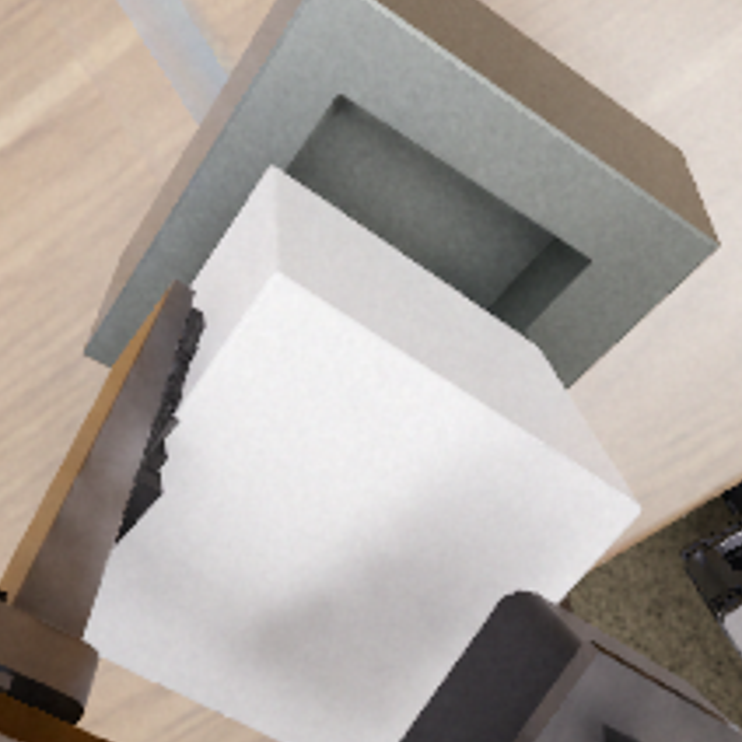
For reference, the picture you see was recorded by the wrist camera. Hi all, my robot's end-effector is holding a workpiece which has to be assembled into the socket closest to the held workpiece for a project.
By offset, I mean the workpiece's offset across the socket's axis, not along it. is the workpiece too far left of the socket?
yes
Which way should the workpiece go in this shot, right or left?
It should go right.
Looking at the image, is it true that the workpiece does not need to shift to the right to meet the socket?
No
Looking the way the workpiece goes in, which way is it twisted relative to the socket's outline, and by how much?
Clockwise, 2°
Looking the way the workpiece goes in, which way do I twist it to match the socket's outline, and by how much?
Counterclockwise, 2°
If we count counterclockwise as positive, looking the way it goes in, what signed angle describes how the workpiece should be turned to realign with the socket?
2°
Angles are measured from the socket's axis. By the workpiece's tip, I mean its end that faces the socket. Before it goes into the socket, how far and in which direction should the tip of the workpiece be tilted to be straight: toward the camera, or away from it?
16° toward the camera
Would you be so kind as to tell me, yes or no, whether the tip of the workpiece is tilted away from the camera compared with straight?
Yes
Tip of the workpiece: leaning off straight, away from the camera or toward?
Away
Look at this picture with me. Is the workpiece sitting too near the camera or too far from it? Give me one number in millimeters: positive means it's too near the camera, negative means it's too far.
-4 mm
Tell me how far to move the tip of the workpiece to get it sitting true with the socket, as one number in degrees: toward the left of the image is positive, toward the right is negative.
-6°
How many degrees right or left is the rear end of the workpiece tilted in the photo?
6° right.
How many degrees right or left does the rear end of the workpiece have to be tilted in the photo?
6° left.
